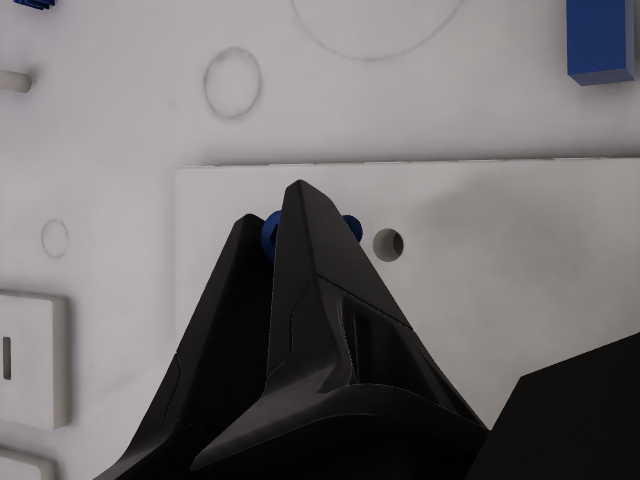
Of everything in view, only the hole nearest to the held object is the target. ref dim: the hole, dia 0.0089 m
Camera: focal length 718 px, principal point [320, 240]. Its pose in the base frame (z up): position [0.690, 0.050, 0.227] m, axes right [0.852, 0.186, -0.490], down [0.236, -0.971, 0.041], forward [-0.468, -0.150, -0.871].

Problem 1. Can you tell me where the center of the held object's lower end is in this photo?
[348, 231]
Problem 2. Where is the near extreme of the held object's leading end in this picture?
[363, 230]
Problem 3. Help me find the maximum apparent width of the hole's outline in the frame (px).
33 px
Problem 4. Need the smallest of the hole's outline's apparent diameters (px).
30 px
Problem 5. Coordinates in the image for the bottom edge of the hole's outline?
[389, 261]
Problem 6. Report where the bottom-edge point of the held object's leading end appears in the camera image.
[350, 248]
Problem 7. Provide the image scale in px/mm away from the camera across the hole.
3.4
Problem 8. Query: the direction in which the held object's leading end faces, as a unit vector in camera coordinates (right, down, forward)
[0.53, -0.07, 0.84]
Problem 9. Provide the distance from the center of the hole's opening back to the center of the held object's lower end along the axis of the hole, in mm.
22 mm
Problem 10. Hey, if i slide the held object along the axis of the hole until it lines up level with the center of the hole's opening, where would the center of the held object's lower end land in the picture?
[385, 228]
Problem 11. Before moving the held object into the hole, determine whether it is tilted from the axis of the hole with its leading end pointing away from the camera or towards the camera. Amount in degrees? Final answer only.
towards, 2.9°
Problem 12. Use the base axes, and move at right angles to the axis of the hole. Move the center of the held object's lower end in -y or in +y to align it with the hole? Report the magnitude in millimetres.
-y, 4 mm
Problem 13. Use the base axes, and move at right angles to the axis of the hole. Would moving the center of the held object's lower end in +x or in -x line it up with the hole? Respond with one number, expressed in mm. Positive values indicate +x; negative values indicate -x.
2
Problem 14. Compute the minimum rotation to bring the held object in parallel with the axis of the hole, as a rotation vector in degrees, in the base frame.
[-2, 2, 0]
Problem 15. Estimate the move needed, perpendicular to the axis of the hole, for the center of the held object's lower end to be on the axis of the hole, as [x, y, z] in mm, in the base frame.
[1.7, -4.2, 0.0]
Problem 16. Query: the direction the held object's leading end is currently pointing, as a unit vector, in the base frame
[0.04, 0.04, -1.00]
